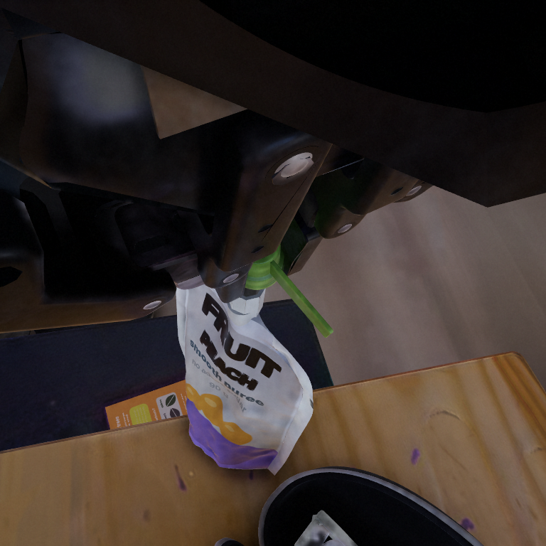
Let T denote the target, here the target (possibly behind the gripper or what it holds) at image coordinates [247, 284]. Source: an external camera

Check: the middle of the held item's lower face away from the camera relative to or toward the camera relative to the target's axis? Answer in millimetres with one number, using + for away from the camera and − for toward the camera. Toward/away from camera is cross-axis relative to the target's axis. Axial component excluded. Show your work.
Lower end at [256, 263], target at [247, 284]
Gap along the axis ≈ 9.2 mm
Pushed straight on, it lands at [253, 280]
Its miss has a component of 5.4 px away from the camera
Scale that way ≈ 2.35 px/mm
Offset = 5.4 / 2.35 = 2.3 mm
Answer: 2.3
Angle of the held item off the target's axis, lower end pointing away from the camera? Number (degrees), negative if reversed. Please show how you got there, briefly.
If it were straight, the held item would be seen about 39° from end-on
It's seen about 17° from end-on
Its top leans 39 - 17 = 22° toward the camera, so its lower end points away from the camera
Answer: 22
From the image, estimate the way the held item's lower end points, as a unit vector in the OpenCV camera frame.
[-0.04, 0.27, 0.96]
